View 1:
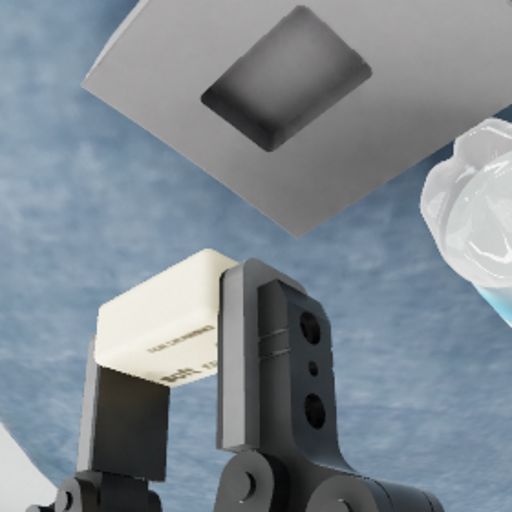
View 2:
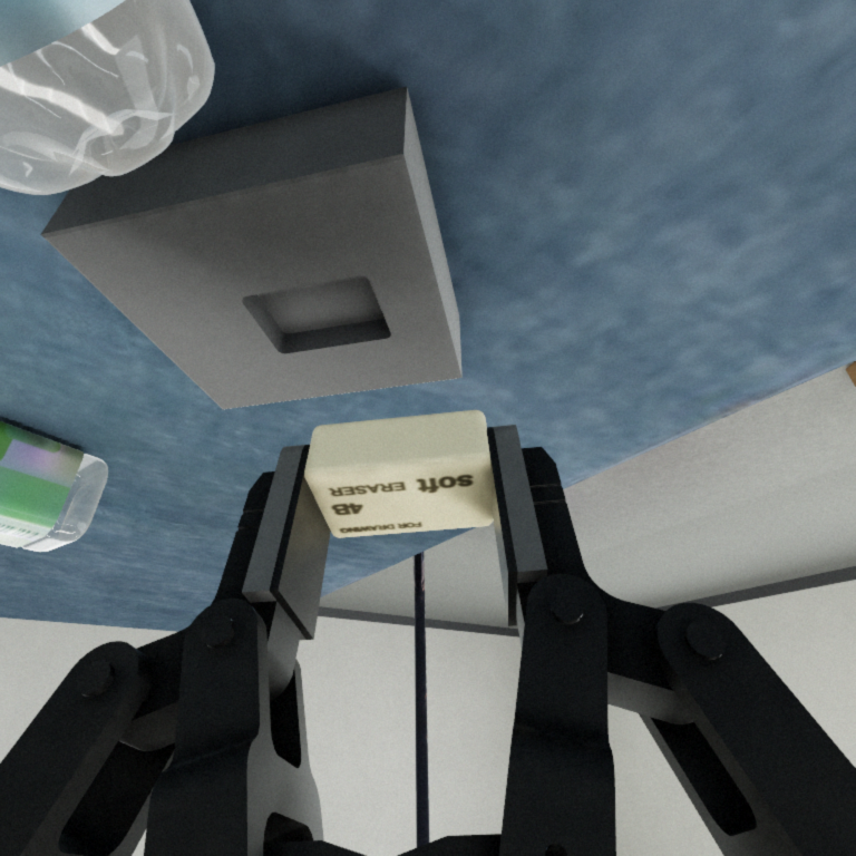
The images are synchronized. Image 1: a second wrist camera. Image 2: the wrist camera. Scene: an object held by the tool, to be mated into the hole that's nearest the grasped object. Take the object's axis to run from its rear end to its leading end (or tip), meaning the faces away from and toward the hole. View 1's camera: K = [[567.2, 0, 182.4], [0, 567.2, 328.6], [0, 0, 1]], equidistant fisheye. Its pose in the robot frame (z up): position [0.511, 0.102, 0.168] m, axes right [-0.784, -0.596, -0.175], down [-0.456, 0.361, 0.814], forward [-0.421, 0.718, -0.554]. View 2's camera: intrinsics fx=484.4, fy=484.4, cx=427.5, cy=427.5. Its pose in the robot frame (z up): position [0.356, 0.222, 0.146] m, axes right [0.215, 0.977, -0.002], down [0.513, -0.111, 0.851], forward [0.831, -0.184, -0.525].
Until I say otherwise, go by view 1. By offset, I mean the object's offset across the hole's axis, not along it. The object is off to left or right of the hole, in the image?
Left

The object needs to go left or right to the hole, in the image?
Right

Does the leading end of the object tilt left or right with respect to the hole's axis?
Left

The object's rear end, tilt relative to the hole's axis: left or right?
Right

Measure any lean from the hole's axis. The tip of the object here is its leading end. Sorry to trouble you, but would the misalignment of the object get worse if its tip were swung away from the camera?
No

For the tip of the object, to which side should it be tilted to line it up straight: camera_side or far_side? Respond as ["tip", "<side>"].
["tip", "far_side"]

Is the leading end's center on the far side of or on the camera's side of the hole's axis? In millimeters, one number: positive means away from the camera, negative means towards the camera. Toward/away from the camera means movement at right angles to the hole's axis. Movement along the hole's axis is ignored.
27.7

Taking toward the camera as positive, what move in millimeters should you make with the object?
27.7 mm

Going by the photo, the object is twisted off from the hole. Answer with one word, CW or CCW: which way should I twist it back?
CCW

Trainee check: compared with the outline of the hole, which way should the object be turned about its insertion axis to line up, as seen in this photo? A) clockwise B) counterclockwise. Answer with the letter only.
B

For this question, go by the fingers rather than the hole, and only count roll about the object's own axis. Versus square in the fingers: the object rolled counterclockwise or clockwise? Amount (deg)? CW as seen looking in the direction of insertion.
0°

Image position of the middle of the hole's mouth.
[284, 84]

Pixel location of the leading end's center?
[189, 295]

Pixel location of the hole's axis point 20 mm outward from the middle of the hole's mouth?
[280, 125]

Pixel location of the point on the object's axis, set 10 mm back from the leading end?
[188, 334]

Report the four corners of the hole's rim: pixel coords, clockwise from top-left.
[196, 99], [301, 1], [376, 72], [269, 154]

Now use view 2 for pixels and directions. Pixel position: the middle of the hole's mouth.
[319, 318]

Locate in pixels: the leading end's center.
[405, 451]

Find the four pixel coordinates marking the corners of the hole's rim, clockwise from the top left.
[238, 297], [366, 274], [392, 337], [280, 354]

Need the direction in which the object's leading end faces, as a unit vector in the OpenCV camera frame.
[-0.01, -0.71, 0.70]

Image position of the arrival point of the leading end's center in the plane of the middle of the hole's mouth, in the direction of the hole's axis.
[410, 295]

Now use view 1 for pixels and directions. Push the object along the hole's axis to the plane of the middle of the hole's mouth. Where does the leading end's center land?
[220, 153]
